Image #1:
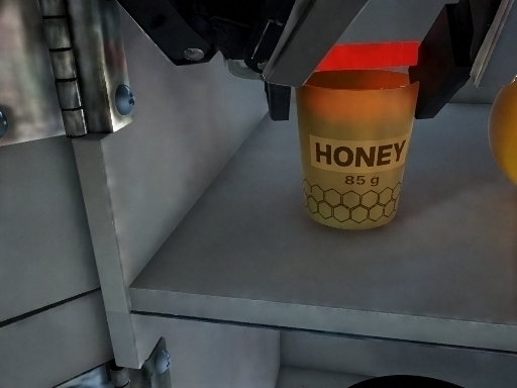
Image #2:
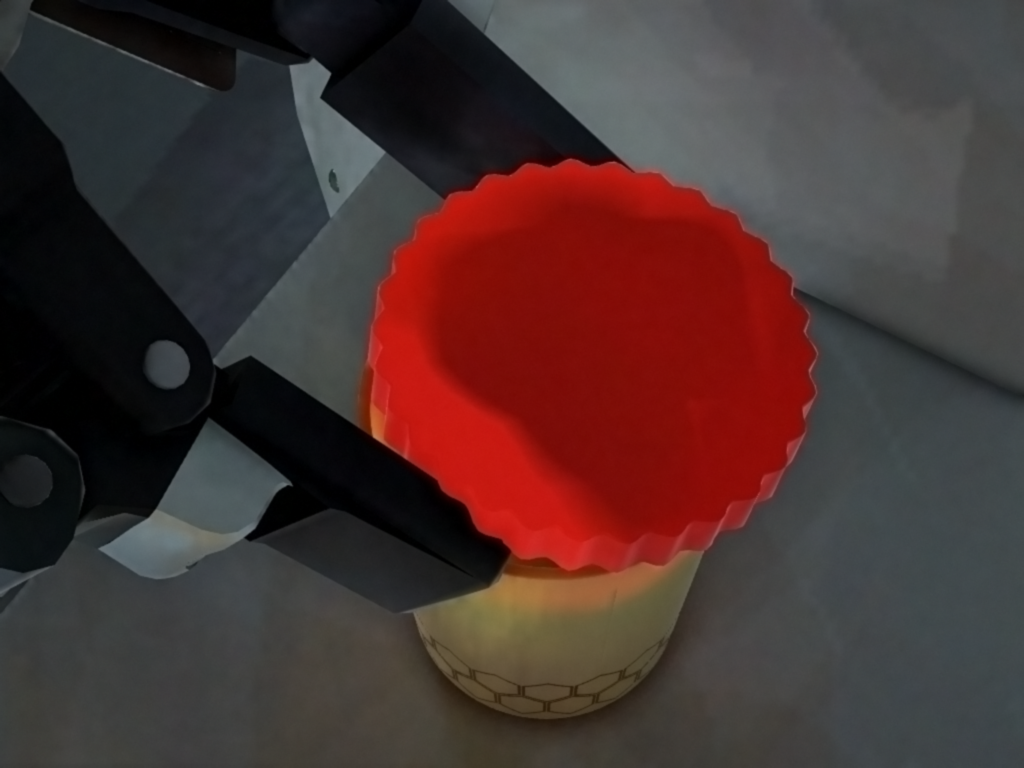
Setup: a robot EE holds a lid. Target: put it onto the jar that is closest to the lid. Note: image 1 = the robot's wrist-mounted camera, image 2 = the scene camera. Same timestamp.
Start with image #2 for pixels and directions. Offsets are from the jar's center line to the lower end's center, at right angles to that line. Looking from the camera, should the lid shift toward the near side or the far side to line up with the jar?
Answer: Near side
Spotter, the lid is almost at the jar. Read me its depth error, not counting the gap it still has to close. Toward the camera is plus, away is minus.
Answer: -2 mm
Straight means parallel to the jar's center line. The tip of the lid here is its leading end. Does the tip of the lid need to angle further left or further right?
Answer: Further right
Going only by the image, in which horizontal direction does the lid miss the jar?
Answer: Rightward
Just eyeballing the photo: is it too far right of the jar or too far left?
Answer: It's too far right.
